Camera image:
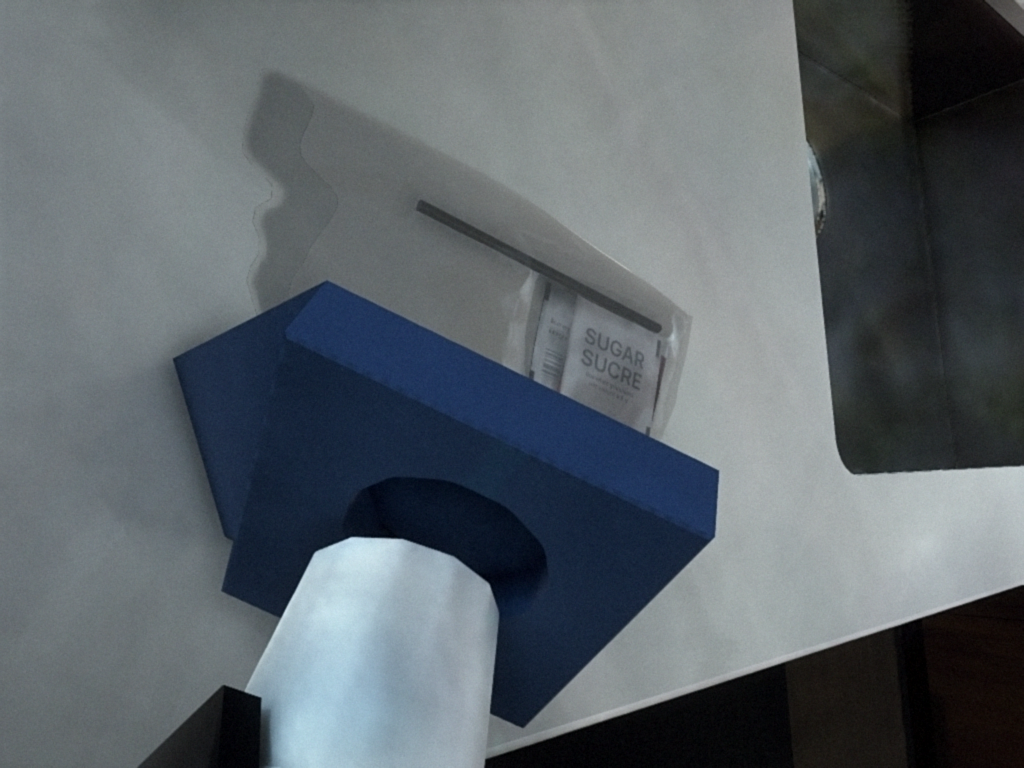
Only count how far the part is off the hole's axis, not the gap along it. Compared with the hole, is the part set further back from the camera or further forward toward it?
Further back
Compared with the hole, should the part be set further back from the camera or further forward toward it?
Further forward
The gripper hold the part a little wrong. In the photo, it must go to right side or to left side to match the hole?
Right side
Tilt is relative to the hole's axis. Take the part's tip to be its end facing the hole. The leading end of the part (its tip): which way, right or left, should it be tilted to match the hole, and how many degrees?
Right, 7°
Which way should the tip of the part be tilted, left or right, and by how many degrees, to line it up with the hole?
Right, 7 degrees
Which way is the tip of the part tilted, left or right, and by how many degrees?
Left, 7 degrees
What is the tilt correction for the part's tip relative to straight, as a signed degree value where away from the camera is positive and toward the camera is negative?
+4°
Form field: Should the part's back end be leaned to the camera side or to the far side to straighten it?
The back end should be leaned 4° to the camera side.
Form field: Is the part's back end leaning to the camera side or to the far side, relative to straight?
The back end leans 4° to the far side.
